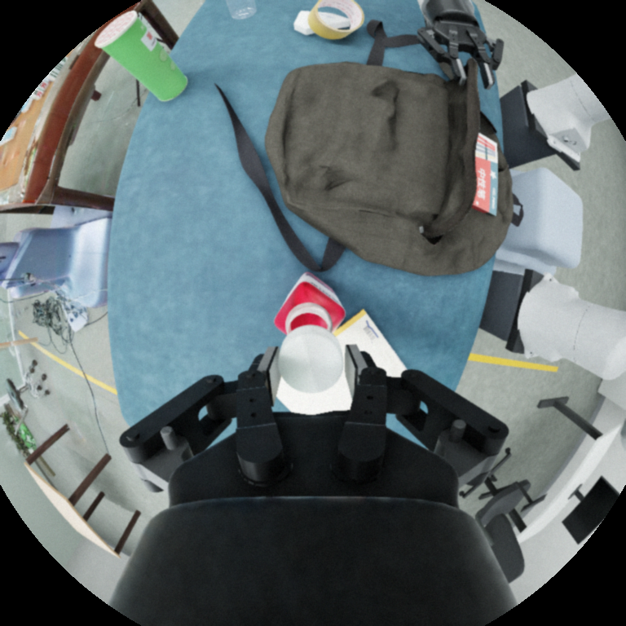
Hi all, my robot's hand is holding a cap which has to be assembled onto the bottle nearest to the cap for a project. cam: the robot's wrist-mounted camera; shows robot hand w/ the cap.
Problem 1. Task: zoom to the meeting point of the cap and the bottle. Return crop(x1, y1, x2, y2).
crop(250, 310, 370, 430)
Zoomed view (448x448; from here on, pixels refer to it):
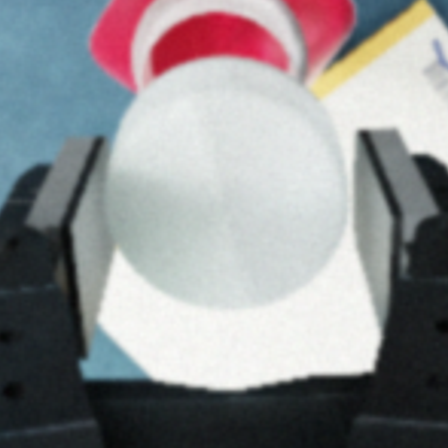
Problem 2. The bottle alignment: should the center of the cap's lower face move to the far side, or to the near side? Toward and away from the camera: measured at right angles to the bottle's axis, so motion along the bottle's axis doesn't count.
Near side
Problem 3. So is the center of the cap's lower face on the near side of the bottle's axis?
No
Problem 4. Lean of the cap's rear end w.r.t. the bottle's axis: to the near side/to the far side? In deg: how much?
0°
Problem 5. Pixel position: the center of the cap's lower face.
[228, 165]
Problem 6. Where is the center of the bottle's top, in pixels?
[218, 86]
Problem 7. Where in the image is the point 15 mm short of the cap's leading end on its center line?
[227, 199]
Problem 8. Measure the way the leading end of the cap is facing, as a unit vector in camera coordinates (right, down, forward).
[0.00, -0.23, 0.97]
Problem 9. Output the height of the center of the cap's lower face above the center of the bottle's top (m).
0.0314 m
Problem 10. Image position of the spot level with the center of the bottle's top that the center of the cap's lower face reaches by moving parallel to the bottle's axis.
[227, 107]
